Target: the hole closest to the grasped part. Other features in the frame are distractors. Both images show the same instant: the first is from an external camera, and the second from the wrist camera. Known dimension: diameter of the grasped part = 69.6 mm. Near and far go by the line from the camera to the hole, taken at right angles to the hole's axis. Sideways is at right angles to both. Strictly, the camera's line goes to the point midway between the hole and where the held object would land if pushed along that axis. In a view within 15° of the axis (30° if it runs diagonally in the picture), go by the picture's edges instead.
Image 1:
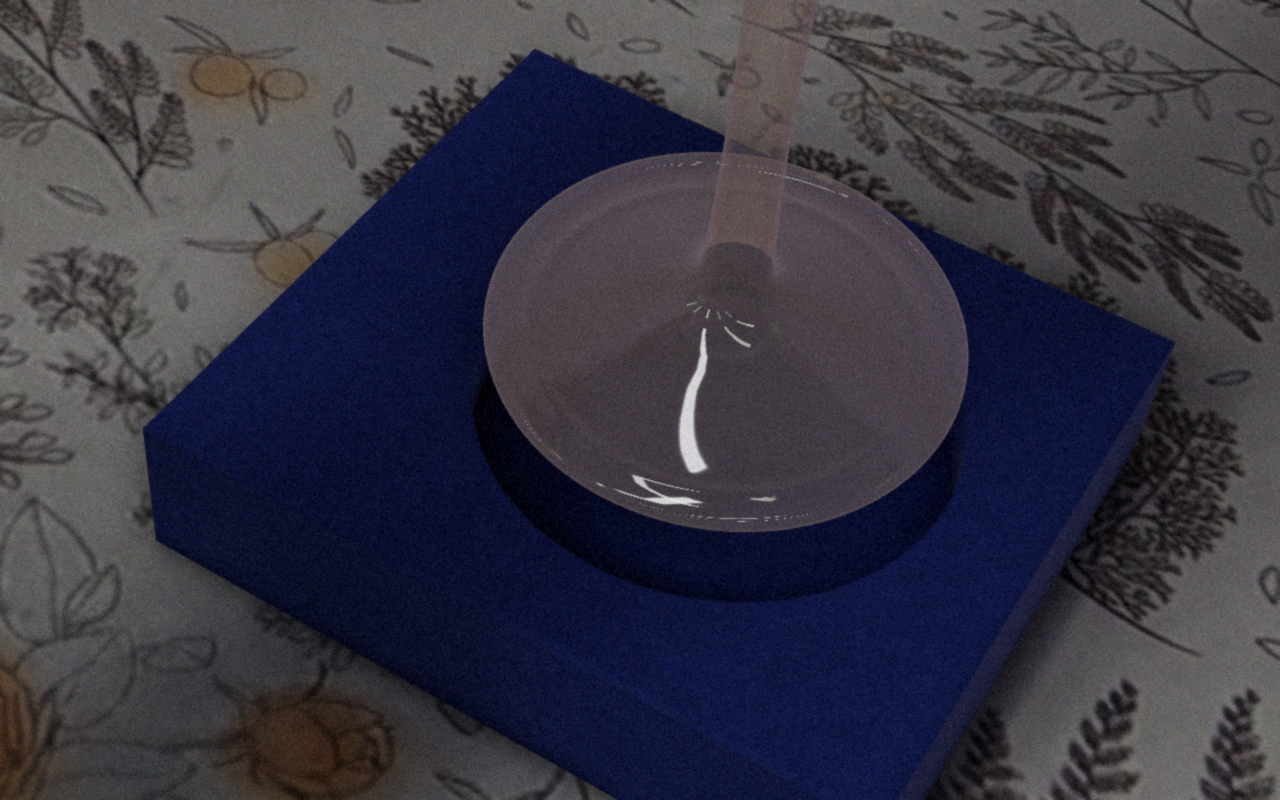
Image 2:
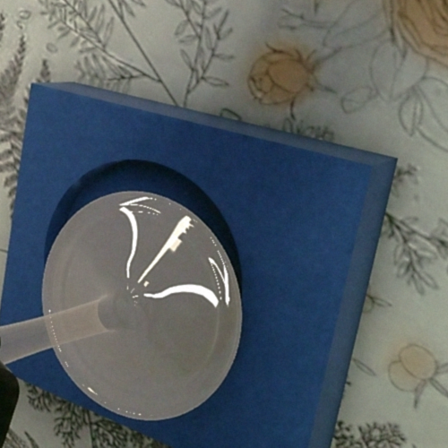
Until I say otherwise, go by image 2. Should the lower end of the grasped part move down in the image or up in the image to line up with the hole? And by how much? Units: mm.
up, 9 mm
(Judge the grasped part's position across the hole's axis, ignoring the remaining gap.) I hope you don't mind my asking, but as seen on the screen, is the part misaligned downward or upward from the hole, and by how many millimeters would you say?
Downward, 9 mm
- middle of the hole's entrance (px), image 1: (720,401)
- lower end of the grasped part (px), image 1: (725,337)
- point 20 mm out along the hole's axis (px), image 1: (737,303)
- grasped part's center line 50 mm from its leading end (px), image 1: (766,84)
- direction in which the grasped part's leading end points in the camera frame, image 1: [-0.07, 0.62, 0.78]
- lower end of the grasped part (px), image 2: (138,304)
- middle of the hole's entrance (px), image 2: (136,273)
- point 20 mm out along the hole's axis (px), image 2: (101,285)
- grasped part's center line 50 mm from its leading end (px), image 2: (41,333)
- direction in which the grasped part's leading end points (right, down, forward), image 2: [0.55, -0.05, 0.83]
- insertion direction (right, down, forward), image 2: [0.55, -0.11, 0.83]
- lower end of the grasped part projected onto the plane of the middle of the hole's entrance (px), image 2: (143,302)
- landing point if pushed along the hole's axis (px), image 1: (723,353)
